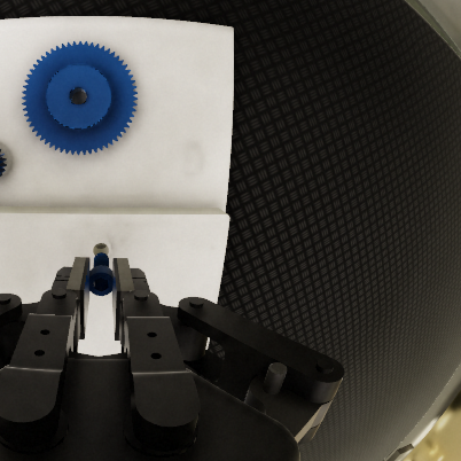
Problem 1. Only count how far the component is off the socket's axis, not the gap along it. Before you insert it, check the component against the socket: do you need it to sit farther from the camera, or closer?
Farther

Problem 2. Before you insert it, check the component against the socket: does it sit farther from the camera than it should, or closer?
Closer

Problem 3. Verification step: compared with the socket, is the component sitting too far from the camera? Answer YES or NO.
NO
